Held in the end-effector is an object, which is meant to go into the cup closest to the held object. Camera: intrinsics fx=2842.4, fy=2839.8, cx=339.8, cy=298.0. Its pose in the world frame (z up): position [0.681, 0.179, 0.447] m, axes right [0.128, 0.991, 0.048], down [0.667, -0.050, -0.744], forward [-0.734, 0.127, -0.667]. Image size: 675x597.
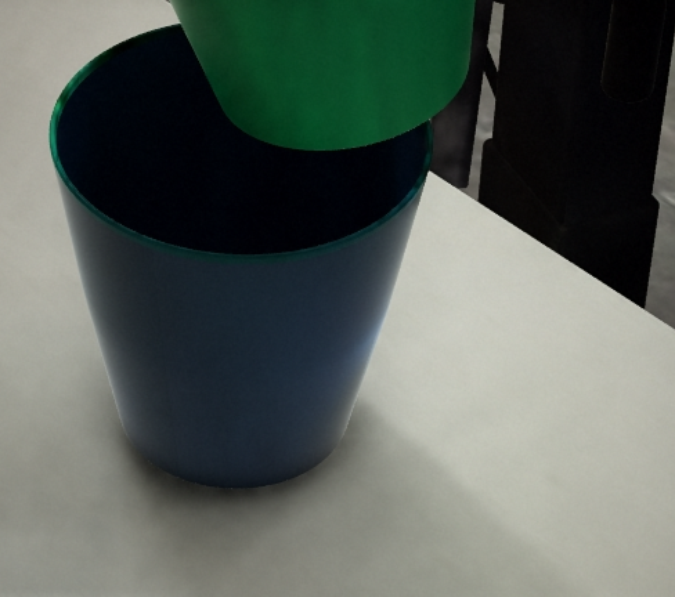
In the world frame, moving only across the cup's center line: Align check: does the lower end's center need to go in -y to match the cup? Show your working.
Move right ≈ -20.2 mm, along [0.14, 0.99, 0.00]
Move away from the camera ≈ -2.2 mm, along [-0.99, 0.14, 0.00]
y: -20.2 × 0.99 + -2.2 × 0.14 = -20.3 mm
So: yes
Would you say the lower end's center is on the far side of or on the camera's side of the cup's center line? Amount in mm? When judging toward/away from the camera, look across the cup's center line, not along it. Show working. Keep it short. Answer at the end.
Lower end at (343, 72), cup at (241, 131)
Gap along the axis ≈ 15.0 mm
Pushed straight in, it lands at (339, 129)
Its miss has a component of 6.6 px away from the camera
Scale that way ≈ 3.01 px/mm
Offset = 6.6 / 3.01 = 2.2 mm
So: far side, 2.2 mm
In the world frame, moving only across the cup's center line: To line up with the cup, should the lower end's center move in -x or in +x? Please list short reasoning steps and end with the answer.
Move right ≈ -20.2 mm, along [0.14, 0.99, 0.00]
Move away from the camera ≈ -2.2 mm, along [-0.99, 0.14, 0.00]
x: -20.2 × 0.14 + -2.2 × -0.99 = -0.7 mm
So: -x
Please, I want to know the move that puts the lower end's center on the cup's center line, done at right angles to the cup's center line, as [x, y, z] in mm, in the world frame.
[-0.7, -20.3, 0.0]
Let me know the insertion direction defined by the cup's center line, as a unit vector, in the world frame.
[0.00, 0.00, -1.00]
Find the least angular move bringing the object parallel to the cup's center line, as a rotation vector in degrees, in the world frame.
[-11, 3, 0]
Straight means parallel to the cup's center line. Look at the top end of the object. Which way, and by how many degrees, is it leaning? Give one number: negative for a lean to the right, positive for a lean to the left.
+11°
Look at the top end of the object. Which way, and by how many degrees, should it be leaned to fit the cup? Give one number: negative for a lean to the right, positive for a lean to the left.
-11°
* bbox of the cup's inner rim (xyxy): [55, 21, 426, 253]
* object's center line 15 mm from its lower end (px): (332, 12)
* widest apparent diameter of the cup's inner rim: 372 px
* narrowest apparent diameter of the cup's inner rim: 232 px
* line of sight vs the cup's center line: 51 deg
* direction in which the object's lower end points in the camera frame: [0.15, 0.75, 0.64]
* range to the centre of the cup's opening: 58.8 cm
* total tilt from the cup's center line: 11 deg
